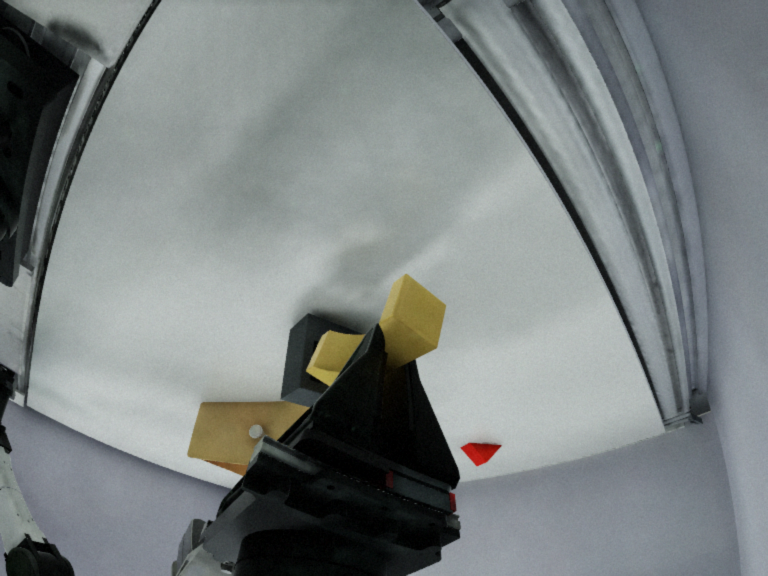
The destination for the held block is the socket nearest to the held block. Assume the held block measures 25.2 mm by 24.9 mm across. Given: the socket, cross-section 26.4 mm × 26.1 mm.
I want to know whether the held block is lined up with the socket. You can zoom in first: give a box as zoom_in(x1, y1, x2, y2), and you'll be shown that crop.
zoom_in(240, 250, 440, 450)
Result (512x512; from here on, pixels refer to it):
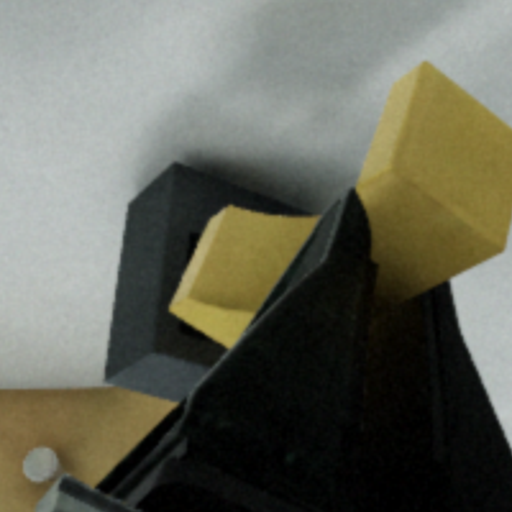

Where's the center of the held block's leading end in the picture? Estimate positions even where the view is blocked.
(235, 294)

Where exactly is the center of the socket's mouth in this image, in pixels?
(232, 296)

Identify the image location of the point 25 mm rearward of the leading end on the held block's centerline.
(297, 256)

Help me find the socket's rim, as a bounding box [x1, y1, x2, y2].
[179, 230, 281, 361]

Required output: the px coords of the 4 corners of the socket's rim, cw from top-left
(189, 230), (281, 262), (276, 361), (179, 332)

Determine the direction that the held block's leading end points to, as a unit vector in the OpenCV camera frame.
[-0.59, 0.44, 0.67]

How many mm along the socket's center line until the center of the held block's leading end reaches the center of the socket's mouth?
17.2 mm

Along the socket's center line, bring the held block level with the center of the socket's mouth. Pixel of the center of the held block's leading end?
(196, 318)

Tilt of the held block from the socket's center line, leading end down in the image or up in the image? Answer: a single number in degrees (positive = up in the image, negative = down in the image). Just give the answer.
+1

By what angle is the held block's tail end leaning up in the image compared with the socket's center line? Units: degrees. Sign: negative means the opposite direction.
-1

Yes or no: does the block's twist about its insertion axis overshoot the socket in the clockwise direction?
Yes

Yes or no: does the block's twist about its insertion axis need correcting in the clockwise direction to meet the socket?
No

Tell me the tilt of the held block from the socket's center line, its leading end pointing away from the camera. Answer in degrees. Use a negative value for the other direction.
+2

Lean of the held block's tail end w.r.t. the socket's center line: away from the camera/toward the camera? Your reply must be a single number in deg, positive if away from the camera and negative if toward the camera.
-2

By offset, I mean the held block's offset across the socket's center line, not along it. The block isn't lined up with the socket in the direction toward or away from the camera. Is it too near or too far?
Too near
